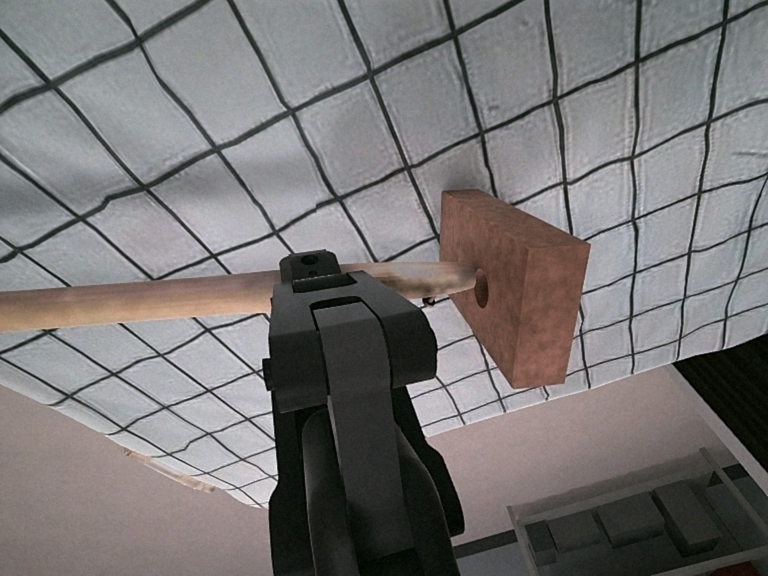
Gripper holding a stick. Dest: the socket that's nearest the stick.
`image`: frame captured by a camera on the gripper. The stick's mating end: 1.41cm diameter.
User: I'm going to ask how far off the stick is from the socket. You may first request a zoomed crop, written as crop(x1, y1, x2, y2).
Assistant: crop(340, 190, 510, 360)
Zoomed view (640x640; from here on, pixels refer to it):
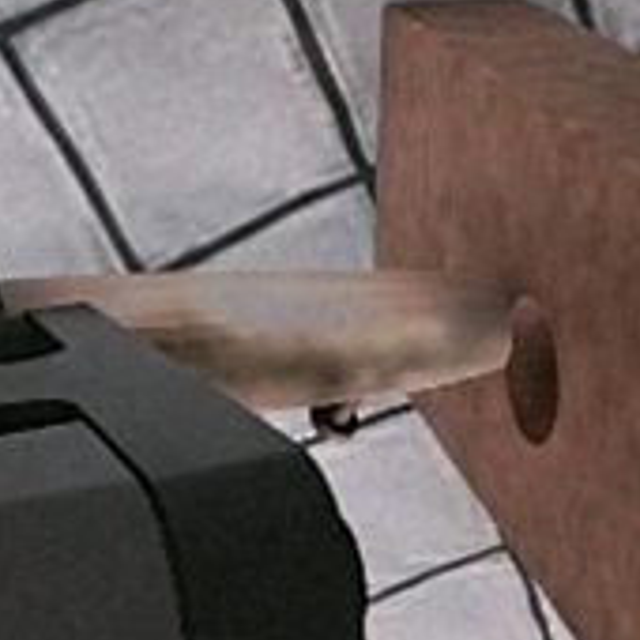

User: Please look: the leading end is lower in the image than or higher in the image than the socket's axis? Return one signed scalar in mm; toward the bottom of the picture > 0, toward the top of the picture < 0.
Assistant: -5.7

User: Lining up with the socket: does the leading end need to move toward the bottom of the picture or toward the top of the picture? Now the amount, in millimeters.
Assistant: down, 5.7 mm

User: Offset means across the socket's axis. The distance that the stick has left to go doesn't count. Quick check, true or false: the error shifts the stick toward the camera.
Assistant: False

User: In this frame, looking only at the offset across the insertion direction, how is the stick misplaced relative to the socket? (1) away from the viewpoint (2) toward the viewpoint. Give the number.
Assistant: 1
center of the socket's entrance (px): (530, 371)
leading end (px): (497, 323)
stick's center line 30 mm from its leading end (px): (239, 343)
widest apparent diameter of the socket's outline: 151 px
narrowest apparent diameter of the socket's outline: 54 px
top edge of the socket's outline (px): (524, 295)
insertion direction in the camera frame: [0.99, -0.08, 0.12]
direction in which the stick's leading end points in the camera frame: [0.99, -0.08, 0.11]
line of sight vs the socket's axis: 70 degrees
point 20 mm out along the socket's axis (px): (356, 385)
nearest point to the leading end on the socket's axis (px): (515, 372)
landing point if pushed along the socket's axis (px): (512, 322)
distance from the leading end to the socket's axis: 7.3 mm
